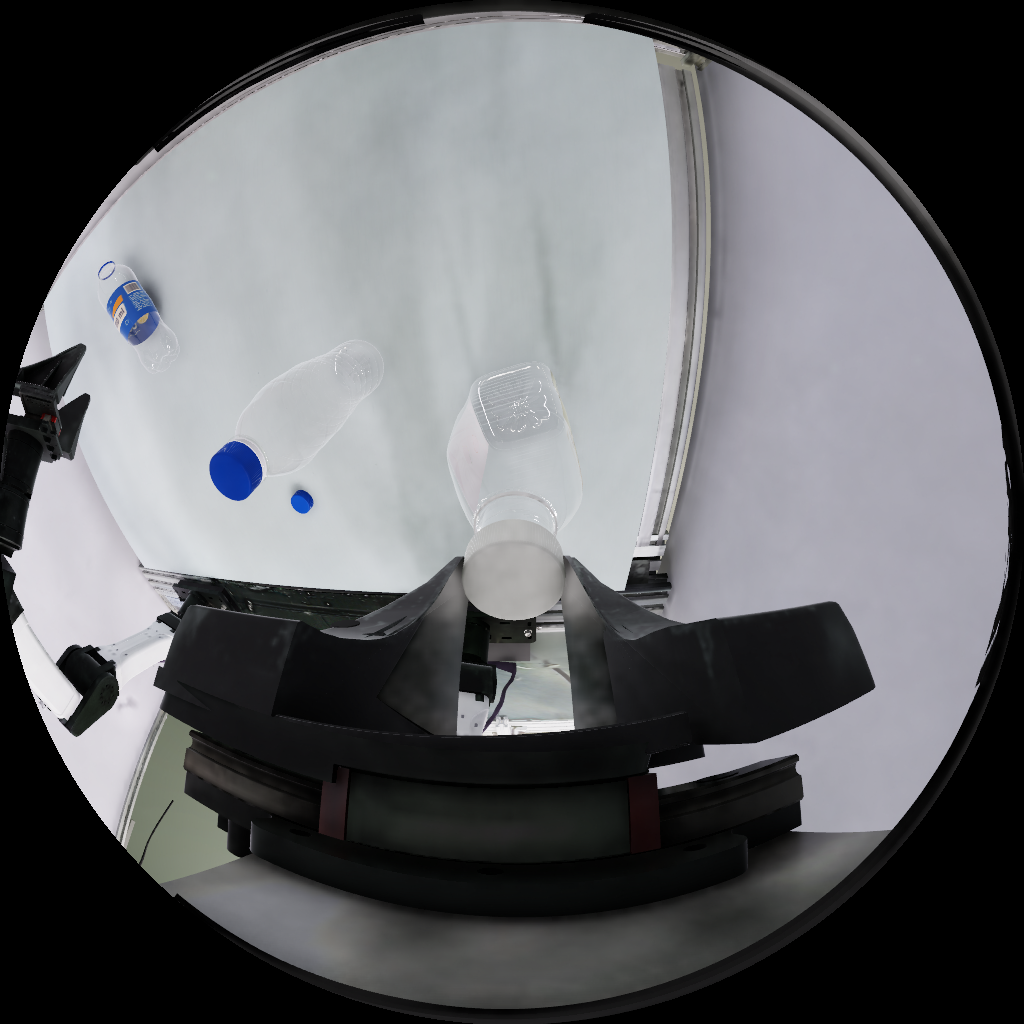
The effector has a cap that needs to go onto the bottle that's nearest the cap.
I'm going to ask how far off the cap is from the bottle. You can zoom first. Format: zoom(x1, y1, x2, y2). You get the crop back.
zoom(410, 480, 560, 630)
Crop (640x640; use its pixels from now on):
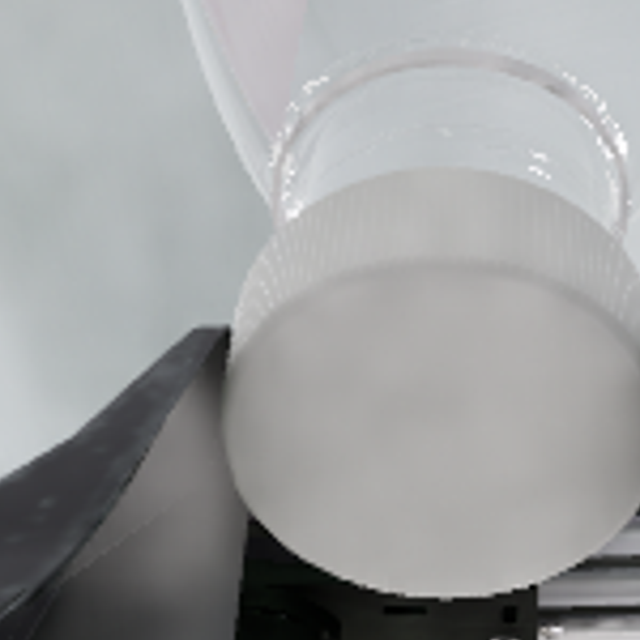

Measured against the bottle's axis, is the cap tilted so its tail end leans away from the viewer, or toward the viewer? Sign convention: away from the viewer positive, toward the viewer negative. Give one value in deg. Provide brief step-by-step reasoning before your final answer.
Leading end at (444, 347)
10 mm back along its center line: (442, 409)
If it were straight, that would be at (442, 419)
The difference has a component of 8.9 px toward the viewer
At about 7.1 px/mm, that's 8.9 / 7.1 = 1.3 mm
Its tail end leans asin(1.3 / 10) = 7° that way, so its leading end points away from the viewer
Answer: -7

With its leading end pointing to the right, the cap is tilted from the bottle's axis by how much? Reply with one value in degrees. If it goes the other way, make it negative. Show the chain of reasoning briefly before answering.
Leading end at (444, 347)
10 mm back along its center line: (442, 409)
If it were straight, that would be at (442, 419)
The difference has a component of 0.1 px to the right
At about 10.35 px/mm, that's 0.1 / 10.35 = 0.0 mm
Its tail end leans asin(0.0 / 10) = 0° that way
Answer: 0

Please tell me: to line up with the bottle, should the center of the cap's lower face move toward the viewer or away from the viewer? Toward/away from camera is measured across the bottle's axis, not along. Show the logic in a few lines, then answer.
Leading end at (444, 347), bottle at (447, 298)
Gap along the axis ≈ 12.9 mm
Pushed straight on, it lands at (446, 265)
Its miss has a component of 32.4 px toward the viewer
Scale that way ≈ 6.86 px/mm
Offset = 32.4 / 6.86 = 4.7 mm
Answer: away
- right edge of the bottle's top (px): (617, 301)
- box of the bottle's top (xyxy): [281, 164, 615, 414]
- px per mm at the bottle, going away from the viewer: 6.7
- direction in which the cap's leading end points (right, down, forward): [0.02, -0.48, 0.88]
